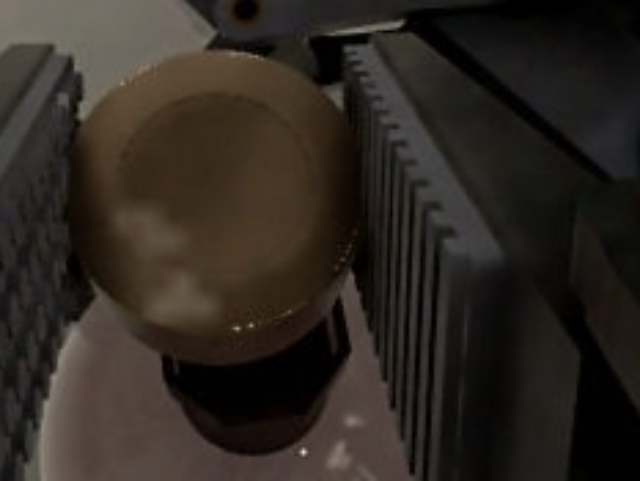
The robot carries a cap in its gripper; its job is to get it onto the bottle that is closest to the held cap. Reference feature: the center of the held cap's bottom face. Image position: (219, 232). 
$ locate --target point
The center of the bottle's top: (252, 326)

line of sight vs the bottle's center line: 15°
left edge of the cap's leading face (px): (83, 240)
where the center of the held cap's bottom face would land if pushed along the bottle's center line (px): (223, 274)
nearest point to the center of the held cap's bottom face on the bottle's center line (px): (252, 290)
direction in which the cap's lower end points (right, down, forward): [0.00, 0.36, 0.93]
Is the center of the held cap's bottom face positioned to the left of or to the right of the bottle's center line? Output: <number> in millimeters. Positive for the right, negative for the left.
-3
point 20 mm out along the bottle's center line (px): (251, 273)
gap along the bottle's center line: 14 mm
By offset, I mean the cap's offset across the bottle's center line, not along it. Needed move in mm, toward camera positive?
7 mm
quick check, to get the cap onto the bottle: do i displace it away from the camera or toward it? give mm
toward the camera, 7 mm
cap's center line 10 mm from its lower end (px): (216, 199)
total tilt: 2°
